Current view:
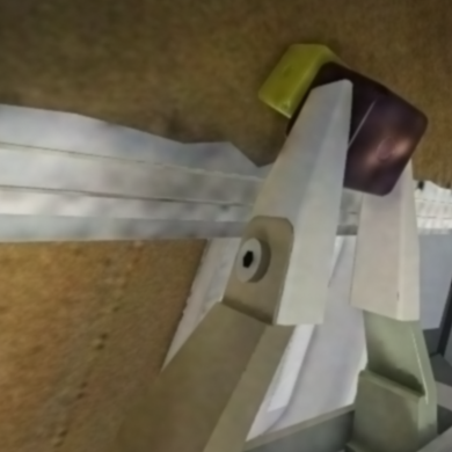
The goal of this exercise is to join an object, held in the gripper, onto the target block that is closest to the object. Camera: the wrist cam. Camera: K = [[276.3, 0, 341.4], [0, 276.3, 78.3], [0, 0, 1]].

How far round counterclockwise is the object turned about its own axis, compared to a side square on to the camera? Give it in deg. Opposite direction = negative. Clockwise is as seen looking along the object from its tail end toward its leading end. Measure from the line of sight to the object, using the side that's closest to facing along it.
+7
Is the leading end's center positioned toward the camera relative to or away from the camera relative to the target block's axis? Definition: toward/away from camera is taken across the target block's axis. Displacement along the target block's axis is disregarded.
toward
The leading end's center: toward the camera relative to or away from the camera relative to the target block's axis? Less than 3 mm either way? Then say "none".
none
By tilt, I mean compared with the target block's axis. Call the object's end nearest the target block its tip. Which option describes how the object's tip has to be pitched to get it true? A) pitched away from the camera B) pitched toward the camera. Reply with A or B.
A
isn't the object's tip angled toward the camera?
yes
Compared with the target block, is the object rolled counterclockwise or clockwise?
counterclockwise
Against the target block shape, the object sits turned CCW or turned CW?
CCW
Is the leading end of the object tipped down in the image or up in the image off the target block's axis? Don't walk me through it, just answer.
up
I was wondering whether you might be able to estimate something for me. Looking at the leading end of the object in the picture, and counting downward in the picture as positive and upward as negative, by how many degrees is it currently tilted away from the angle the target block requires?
-11°
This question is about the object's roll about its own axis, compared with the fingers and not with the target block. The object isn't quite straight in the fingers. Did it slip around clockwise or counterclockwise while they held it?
It slipped around counterclockwise, 8 degrees.
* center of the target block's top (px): [330, 95]
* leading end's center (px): [331, 108]
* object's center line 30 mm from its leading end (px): [376, 141]
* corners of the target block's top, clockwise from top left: [324, 44], [369, 84], [335, 142], [282, 107]
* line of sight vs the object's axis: 41°
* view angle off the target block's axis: 33°
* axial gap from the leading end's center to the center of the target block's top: 7.3 mm
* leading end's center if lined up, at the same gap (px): [338, 97]
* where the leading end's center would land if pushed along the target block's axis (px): [322, 105]
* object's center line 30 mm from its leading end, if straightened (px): [377, 125]
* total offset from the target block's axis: 6.2 mm
